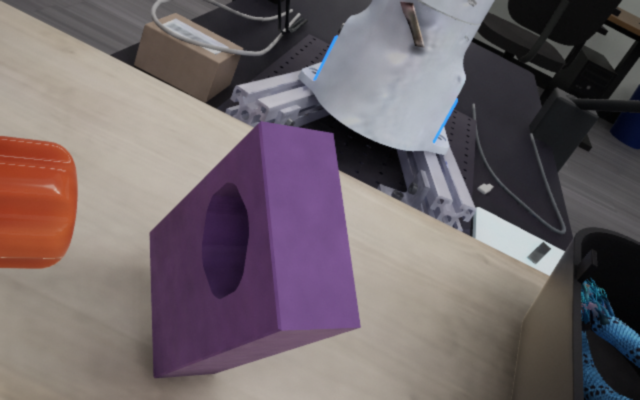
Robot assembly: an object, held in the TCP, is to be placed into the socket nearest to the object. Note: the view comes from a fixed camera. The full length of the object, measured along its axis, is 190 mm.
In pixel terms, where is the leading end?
(68, 206)
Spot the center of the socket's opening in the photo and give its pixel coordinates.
(223, 240)
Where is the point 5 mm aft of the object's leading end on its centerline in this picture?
(45, 204)
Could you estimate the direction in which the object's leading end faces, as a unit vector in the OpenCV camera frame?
[0.84, 0.08, 0.54]
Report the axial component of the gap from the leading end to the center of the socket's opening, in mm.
42.3 mm
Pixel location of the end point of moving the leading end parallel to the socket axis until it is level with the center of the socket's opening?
(233, 218)
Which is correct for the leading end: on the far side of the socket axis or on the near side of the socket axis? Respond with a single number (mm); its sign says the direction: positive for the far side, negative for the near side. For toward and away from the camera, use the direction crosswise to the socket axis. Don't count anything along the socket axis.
-5.8
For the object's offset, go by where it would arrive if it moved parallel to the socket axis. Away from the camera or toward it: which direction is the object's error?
Toward the camera.
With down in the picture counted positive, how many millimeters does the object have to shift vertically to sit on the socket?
6.3 mm
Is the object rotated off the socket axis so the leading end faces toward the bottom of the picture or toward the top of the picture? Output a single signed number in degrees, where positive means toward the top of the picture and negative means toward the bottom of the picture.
0
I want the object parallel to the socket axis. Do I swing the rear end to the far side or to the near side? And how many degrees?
far side, 1 degree
